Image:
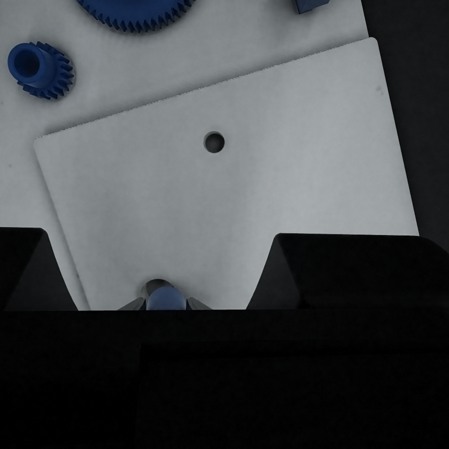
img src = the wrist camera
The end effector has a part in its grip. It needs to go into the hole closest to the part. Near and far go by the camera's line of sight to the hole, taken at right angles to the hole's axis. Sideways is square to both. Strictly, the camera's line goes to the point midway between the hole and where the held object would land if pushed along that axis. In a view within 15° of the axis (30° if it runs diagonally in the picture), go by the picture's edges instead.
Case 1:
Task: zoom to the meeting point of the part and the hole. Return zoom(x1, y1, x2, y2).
zoom(100, 220, 220, 340)
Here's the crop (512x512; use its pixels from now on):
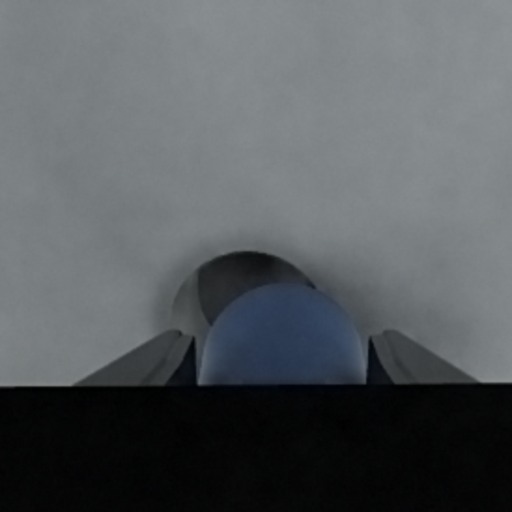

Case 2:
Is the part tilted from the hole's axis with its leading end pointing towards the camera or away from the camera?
Away

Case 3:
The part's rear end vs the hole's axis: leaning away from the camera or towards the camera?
Towards

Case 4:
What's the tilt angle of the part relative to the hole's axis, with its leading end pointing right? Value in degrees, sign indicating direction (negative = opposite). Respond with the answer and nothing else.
-5.5

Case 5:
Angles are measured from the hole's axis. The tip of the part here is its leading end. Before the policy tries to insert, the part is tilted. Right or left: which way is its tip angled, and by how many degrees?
Left, 5.5 degrees
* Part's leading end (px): (283, 359)
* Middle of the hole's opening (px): (248, 329)
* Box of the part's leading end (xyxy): [203, 281, 362, 437]
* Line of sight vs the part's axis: 15.2°
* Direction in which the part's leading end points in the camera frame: [-0.13, -0.07, 0.99]
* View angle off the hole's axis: 21.8°
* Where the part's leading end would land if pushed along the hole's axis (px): (296, 331)
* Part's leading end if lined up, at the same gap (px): (233, 357)
